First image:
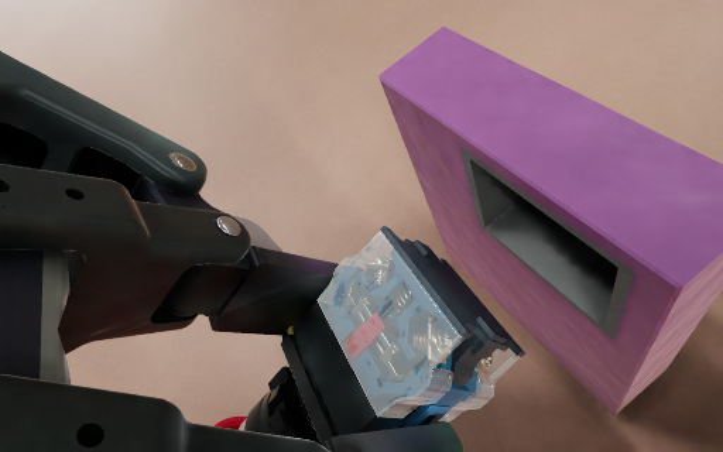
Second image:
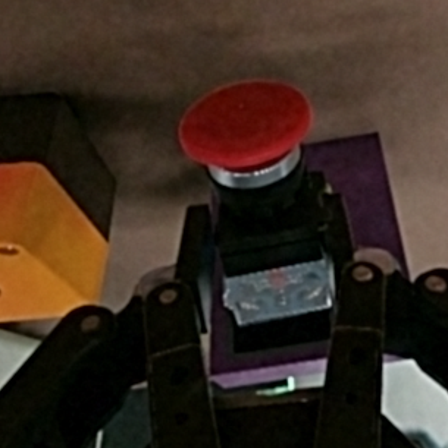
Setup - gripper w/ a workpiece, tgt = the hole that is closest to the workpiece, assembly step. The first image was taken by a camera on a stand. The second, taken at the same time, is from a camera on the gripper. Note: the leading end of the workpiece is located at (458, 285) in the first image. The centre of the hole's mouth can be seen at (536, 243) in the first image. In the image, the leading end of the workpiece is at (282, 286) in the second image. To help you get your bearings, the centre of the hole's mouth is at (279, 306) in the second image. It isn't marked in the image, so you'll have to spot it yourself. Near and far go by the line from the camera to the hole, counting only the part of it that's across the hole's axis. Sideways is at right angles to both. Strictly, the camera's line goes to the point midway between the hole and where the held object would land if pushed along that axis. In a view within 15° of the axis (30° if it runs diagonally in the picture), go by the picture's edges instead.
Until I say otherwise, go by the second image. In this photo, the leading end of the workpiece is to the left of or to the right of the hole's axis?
right
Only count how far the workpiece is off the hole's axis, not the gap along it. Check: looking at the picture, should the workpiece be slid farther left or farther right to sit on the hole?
Farther left
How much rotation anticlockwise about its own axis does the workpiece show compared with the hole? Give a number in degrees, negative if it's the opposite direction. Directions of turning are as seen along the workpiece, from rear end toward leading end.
5
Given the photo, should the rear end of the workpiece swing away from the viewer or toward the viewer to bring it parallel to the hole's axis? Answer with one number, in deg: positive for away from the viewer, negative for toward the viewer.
-17
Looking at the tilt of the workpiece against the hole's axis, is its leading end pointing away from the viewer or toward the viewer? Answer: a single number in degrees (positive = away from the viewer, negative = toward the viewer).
-17
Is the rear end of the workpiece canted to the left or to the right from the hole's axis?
right
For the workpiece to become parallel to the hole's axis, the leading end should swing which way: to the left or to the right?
right
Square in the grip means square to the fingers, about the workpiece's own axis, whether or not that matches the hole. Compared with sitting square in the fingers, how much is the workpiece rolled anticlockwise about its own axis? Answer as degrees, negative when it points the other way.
3
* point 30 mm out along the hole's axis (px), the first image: (432, 329)
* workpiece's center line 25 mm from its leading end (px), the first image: (385, 358)
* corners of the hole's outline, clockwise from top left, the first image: (469, 158), (618, 267), (603, 328), (485, 228)
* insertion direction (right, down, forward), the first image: [0.78, -0.62, 0.08]
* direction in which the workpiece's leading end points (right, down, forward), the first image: [0.65, -0.73, -0.23]
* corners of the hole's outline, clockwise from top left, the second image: (232, 276), (322, 262), (331, 338), (233, 354)
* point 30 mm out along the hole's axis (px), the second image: (263, 280)
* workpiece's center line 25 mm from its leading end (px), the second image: (271, 238)
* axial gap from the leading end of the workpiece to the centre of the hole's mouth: 19.0 mm
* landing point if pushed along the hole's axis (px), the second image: (291, 302)
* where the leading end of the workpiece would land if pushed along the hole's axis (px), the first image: (521, 232)
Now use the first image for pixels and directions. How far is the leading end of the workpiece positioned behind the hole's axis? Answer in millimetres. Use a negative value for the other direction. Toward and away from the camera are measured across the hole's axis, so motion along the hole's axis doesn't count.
2.5
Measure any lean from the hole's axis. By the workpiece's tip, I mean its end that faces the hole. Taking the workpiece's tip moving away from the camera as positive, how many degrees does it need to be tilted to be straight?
20°
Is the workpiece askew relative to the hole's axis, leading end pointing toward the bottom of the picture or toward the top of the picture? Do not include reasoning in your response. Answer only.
up
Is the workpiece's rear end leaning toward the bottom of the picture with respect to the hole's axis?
yes
